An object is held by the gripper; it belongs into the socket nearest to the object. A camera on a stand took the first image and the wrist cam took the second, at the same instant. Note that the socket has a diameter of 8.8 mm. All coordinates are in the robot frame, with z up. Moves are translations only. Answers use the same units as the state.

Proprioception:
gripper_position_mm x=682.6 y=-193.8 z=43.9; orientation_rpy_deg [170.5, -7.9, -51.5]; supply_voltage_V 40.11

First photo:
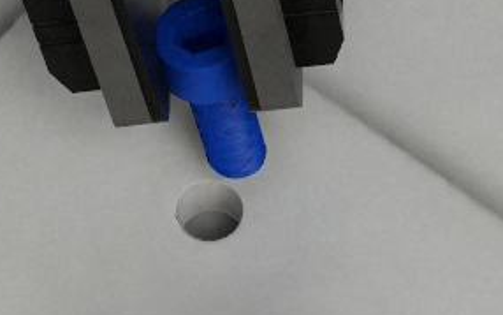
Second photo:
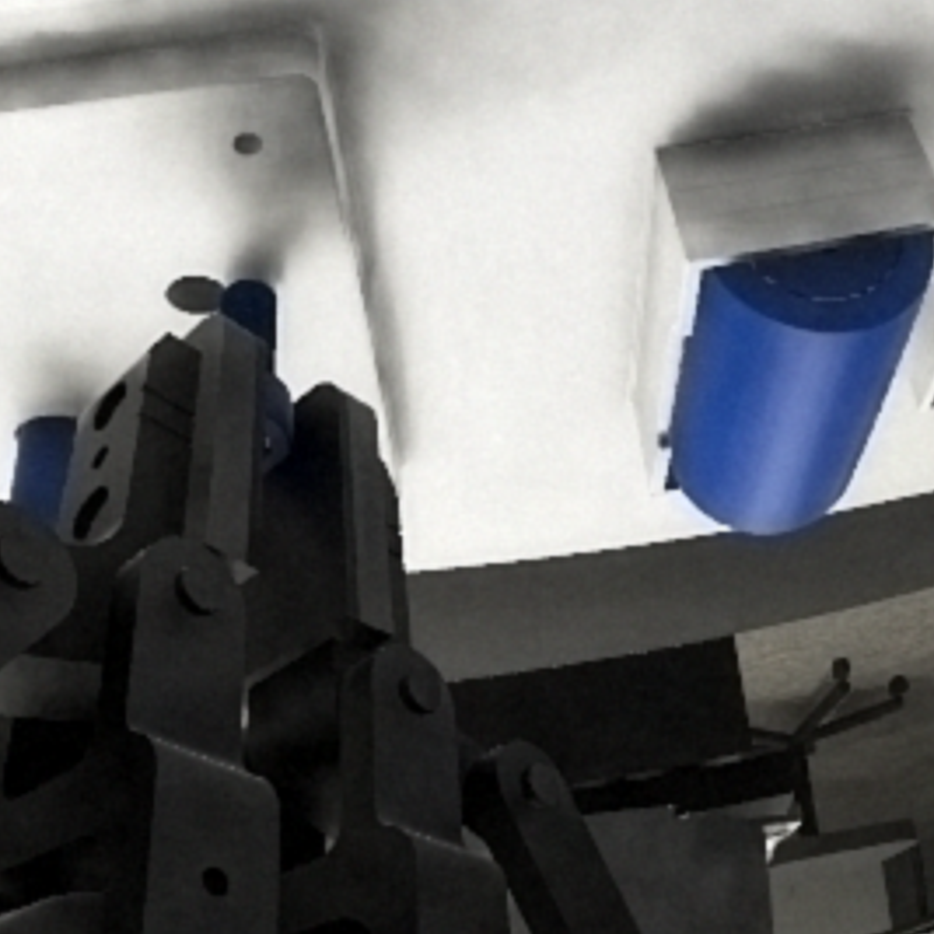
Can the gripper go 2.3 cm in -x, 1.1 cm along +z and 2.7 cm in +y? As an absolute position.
x=659.6 y=-166.8 z=54.9
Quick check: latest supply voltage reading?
40.11 V
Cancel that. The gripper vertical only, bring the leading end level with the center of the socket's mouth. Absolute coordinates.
x=682.6 y=-193.8 z=41.4
